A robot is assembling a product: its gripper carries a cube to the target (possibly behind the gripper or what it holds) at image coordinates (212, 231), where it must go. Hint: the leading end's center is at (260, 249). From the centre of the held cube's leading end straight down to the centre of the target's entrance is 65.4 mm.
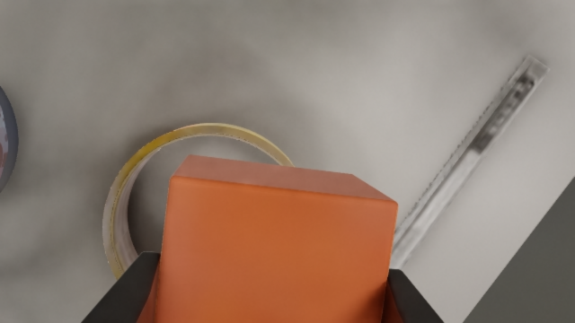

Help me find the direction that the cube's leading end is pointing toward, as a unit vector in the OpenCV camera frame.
[-0.10, -0.11, 0.99]
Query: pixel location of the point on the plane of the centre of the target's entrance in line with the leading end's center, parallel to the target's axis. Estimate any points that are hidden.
(255, 207)
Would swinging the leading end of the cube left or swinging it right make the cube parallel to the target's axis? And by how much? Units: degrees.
Right, 1°
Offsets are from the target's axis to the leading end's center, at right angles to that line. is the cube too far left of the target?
no
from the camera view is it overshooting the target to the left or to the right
to the right
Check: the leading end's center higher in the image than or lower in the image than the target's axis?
Higher
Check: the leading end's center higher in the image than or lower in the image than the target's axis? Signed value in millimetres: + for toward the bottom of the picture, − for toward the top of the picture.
-9.6
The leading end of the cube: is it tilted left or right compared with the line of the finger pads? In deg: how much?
Left, 1°
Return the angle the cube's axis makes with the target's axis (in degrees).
1°
